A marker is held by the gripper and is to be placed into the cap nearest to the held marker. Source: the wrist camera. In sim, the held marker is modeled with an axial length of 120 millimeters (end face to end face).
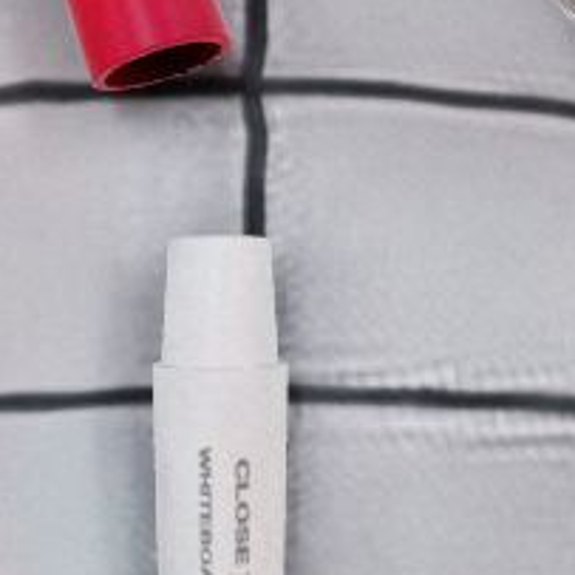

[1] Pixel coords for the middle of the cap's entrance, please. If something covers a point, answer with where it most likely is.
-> (162, 64)

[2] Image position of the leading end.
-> (219, 238)

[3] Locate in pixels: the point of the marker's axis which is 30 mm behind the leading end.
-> (220, 500)

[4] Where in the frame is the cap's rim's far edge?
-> (167, 77)

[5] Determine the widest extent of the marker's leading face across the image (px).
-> 103 px

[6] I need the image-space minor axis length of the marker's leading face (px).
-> 5 px

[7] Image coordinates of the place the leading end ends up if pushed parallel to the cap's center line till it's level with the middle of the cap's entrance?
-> (161, 64)

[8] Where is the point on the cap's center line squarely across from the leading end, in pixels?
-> (220, 237)

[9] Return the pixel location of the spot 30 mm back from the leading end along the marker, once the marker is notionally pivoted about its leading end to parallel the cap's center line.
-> (296, 489)

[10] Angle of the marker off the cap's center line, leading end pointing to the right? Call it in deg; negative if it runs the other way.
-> 17

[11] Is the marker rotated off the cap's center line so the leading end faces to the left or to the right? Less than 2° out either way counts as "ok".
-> right

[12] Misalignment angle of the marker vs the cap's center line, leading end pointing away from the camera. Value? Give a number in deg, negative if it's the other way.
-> 0

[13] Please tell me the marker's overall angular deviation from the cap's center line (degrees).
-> 17°
